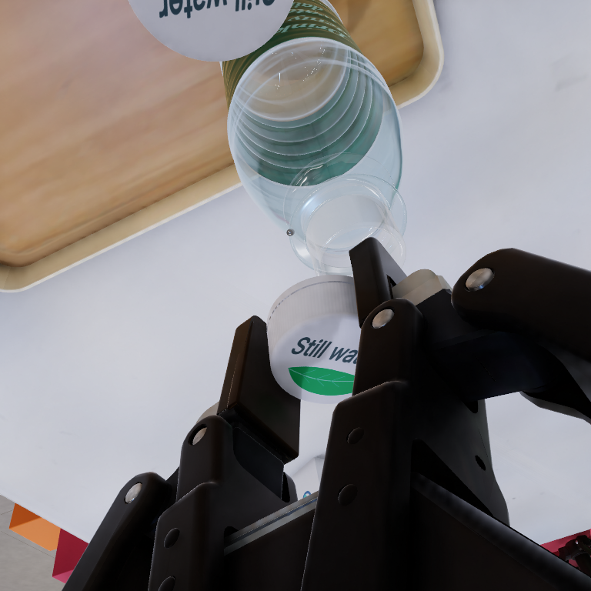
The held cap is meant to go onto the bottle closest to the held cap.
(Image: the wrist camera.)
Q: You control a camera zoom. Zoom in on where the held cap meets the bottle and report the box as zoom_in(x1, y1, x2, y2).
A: zoom_in(170, 140, 440, 410)
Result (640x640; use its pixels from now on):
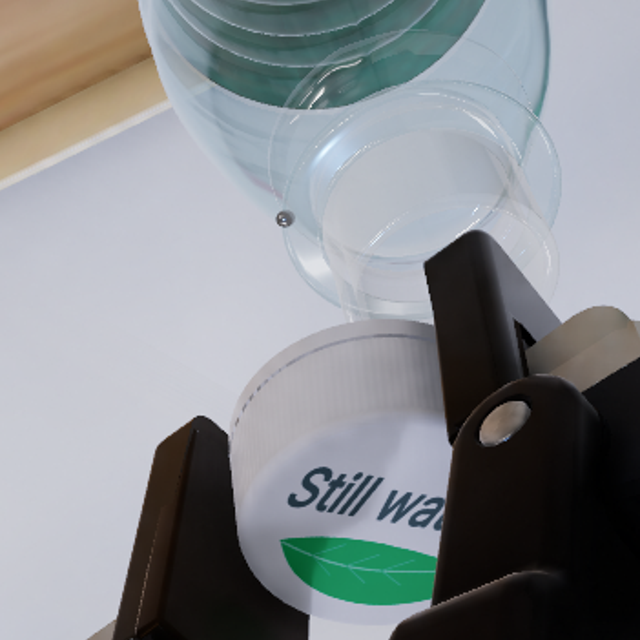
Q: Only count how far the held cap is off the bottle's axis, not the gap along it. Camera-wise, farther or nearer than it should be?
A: Farther
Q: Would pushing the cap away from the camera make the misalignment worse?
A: Yes
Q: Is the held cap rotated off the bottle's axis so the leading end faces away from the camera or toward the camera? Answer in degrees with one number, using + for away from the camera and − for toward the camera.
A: 5
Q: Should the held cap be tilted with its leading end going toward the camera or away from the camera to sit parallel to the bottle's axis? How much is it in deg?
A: toward, 5°
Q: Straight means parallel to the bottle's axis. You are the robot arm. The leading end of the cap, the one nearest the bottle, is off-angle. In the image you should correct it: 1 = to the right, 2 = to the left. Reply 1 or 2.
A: 2
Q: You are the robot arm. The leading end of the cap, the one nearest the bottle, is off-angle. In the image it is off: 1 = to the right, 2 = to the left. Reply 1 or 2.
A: 1
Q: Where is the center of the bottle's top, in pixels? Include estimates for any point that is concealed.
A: (452, 289)
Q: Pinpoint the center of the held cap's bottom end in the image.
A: (373, 433)
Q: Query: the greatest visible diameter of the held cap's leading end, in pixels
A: 290 px
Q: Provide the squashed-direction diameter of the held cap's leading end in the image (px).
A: 215 px
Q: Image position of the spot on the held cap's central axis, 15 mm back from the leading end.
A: (389, 528)
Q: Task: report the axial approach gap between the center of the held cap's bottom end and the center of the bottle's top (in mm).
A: 9.6 mm
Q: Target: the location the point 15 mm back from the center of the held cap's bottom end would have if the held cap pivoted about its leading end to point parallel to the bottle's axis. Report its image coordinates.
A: (400, 532)
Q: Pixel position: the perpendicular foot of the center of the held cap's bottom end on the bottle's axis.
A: (473, 344)
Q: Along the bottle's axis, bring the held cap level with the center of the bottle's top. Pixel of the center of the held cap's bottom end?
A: (358, 376)
